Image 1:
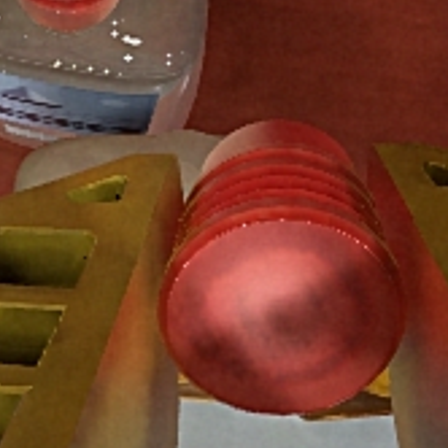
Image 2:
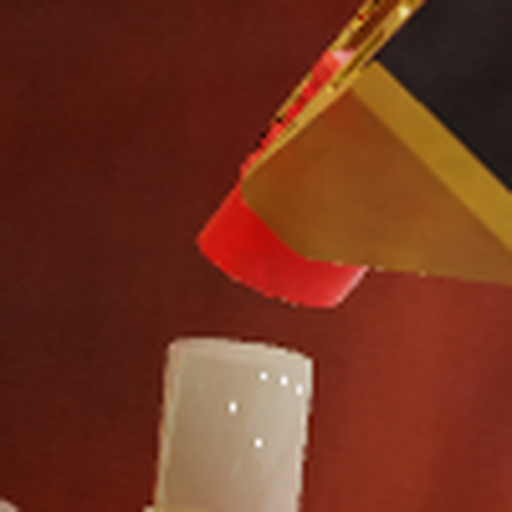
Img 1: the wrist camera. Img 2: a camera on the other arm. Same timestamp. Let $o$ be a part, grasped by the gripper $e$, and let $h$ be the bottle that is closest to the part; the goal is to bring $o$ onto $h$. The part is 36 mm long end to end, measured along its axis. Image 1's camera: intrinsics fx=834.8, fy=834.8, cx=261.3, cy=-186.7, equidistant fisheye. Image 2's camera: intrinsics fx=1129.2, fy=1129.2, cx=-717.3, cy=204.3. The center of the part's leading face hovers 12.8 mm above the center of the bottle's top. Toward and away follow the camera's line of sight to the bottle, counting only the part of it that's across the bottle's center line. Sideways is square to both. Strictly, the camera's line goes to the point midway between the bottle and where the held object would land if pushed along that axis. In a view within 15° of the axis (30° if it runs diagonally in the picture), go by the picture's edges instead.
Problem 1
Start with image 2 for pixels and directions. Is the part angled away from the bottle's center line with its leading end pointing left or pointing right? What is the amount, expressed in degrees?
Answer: left, 24°
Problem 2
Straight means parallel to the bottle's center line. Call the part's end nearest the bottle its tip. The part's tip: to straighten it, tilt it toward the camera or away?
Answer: Toward, by 14°.
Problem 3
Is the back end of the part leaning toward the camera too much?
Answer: Yes
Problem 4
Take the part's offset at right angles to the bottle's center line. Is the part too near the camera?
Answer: No
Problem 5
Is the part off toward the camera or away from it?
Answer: away
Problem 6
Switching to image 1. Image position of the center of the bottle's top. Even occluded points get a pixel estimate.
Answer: (186,191)
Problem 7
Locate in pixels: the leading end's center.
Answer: (278,194)
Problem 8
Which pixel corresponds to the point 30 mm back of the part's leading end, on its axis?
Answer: (281,292)
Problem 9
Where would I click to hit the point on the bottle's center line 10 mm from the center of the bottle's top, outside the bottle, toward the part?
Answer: (194,184)
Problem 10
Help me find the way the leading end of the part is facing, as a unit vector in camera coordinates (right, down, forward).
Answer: [0.01, 0.12, 0.99]
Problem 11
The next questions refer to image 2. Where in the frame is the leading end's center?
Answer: (266,269)
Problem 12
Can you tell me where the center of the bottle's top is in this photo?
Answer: (238,353)
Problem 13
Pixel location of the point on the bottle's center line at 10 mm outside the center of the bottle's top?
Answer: (244,294)
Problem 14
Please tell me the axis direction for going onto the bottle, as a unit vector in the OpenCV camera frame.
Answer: [0.02, 0.99, 0.14]
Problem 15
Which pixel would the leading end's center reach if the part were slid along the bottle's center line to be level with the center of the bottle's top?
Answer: (258,342)
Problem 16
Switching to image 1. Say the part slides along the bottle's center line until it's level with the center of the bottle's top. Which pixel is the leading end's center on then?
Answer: (259,203)
